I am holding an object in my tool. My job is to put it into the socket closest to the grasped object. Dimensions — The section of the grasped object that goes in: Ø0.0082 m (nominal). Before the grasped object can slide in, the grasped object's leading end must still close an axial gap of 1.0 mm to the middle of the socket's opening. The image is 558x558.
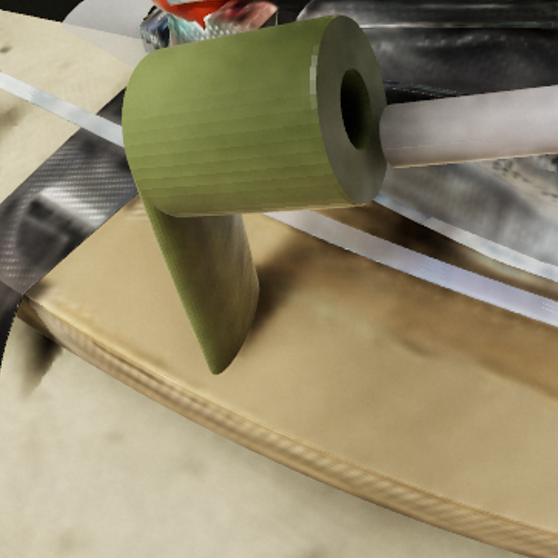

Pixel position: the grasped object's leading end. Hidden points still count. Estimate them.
(389, 136)

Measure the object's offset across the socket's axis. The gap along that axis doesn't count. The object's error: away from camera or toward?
Away from the camera.

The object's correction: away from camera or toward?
Toward the camera.

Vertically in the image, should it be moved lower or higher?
Higher

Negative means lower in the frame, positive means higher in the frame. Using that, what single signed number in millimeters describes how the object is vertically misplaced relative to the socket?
-3.8 mm

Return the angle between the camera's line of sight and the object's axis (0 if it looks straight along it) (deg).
71

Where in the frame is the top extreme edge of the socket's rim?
(352, 67)

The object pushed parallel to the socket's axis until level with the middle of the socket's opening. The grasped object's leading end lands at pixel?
(382, 137)
